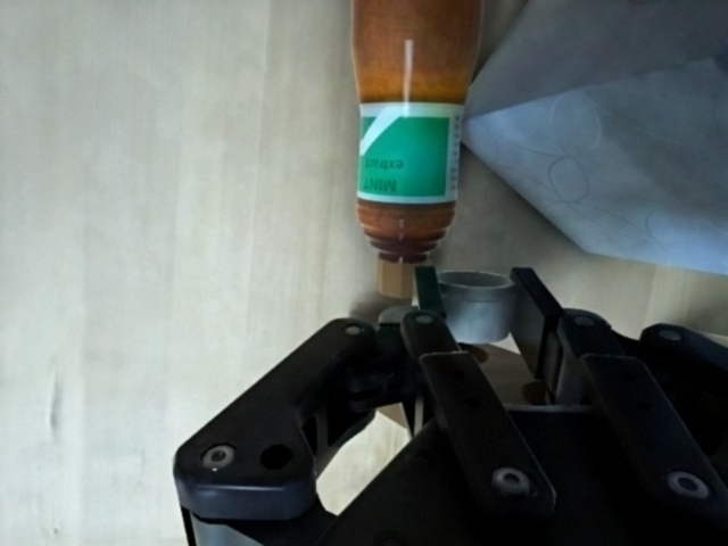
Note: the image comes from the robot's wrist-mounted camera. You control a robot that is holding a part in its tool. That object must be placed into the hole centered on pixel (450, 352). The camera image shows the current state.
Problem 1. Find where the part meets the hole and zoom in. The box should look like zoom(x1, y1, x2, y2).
zoom(330, 250, 570, 490)
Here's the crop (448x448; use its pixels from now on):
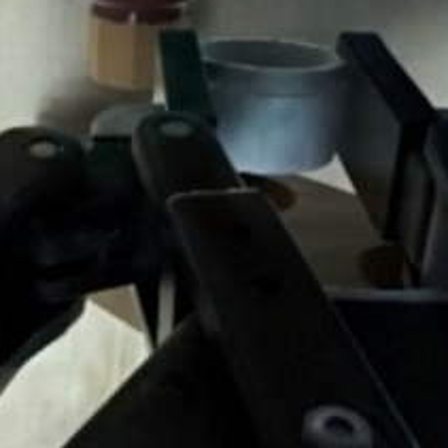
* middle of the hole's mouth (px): [225, 190]
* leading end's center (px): [258, 153]
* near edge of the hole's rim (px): [222, 214]
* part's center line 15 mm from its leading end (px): [263, 76]
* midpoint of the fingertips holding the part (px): [258, 78]
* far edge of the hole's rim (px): [227, 169]
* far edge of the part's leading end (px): [258, 132]
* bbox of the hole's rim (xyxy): [155, 168, 297, 216]
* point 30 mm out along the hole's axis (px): [234, 54]
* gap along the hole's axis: 14.5 mm
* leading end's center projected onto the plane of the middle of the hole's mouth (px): [253, 225]
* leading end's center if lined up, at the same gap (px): [229, 125]
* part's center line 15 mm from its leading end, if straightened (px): [264, 76]
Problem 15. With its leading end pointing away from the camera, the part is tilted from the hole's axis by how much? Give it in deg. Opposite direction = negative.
1
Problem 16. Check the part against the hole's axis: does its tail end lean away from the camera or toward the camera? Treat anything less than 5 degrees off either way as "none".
none
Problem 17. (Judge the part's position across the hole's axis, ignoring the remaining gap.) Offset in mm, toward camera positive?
19.2 mm
